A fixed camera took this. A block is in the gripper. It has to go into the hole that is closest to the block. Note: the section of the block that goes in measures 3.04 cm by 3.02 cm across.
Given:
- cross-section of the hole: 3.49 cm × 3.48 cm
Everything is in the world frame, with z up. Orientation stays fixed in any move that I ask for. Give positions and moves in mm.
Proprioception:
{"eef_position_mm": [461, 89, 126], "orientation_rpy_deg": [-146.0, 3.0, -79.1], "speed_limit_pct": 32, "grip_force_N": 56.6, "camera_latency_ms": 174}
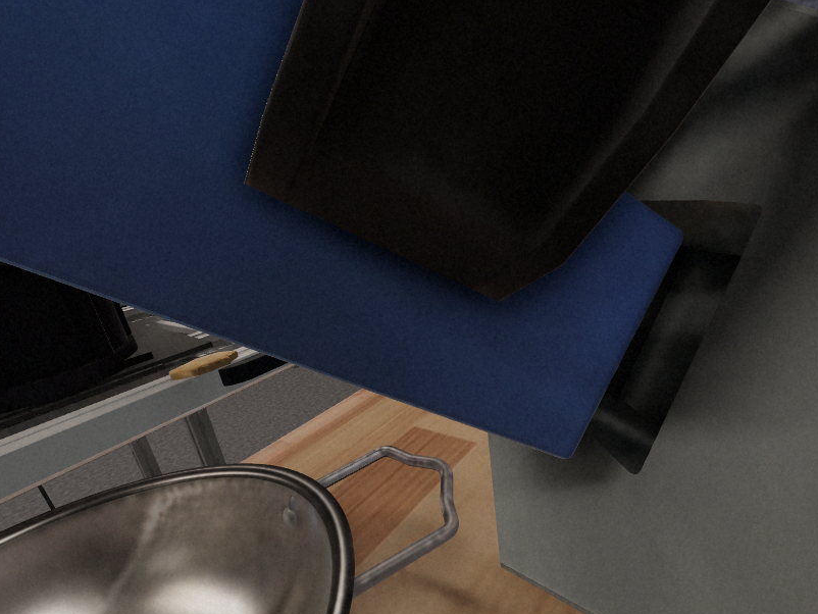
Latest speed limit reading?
32%
